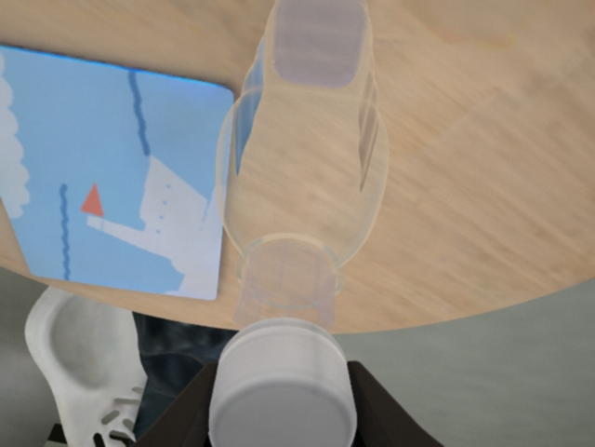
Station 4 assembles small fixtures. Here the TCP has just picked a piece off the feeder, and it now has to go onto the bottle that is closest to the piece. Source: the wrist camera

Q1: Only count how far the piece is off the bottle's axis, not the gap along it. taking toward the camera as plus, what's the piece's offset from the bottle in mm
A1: -5.3 mm

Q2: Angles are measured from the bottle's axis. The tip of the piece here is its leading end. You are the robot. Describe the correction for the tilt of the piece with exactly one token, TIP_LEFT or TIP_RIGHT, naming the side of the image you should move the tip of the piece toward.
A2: TIP_RIGHT

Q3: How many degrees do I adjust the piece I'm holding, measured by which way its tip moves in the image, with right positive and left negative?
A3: 4°

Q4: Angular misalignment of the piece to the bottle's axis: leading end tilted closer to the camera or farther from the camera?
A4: farther

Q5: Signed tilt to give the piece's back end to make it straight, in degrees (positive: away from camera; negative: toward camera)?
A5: +20°

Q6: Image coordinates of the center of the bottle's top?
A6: [282, 322]

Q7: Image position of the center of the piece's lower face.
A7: [282, 363]

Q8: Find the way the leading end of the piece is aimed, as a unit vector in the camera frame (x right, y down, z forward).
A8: [-0.03, -0.40, 0.91]

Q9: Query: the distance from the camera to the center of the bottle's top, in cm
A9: 11.6 cm

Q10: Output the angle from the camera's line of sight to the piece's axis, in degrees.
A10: 42 degrees

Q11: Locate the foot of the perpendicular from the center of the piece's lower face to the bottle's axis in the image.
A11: [279, 353]

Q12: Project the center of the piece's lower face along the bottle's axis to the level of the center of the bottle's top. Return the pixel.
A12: [286, 333]

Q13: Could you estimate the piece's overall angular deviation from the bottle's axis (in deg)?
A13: 21 degrees
